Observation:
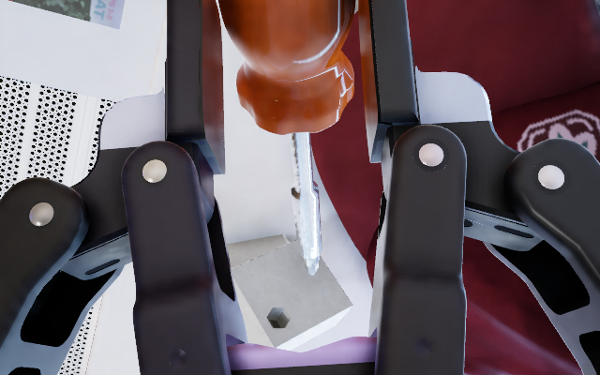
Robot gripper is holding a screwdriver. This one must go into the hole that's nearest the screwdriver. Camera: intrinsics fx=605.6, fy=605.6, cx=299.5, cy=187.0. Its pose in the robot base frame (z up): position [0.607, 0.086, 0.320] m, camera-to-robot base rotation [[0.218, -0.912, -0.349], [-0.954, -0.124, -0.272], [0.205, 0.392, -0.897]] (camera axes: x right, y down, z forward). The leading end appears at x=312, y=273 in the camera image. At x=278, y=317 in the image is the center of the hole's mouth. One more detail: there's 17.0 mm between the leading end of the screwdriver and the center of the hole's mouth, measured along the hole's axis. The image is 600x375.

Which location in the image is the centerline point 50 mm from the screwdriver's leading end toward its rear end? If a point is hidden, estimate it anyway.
x=306, y=208

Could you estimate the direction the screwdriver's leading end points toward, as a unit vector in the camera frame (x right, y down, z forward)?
[0.06, 0.55, 0.83]

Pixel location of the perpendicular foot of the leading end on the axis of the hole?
x=290, y=301

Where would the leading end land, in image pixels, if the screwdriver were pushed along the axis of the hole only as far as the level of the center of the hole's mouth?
x=299, y=291

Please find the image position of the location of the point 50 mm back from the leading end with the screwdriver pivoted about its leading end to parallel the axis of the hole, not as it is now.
x=357, y=209

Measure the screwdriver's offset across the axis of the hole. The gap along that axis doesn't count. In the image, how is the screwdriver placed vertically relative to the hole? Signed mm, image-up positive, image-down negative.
+13.2 mm

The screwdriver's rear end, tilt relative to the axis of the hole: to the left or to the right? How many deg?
Left, 20°

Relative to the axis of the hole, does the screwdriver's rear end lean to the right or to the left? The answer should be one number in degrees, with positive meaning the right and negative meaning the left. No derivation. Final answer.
-20

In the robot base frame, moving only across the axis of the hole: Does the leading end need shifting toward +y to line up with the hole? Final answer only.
Yes

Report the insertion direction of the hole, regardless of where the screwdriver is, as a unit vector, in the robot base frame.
[-0.84, 0.00, -0.55]

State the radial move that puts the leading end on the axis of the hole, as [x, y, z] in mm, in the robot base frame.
[-6.9, 9.7, 10.6]

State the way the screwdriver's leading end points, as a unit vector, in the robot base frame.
[-0.78, -0.35, -0.52]

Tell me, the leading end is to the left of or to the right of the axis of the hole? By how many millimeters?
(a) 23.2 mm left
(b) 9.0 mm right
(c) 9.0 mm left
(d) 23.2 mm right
b
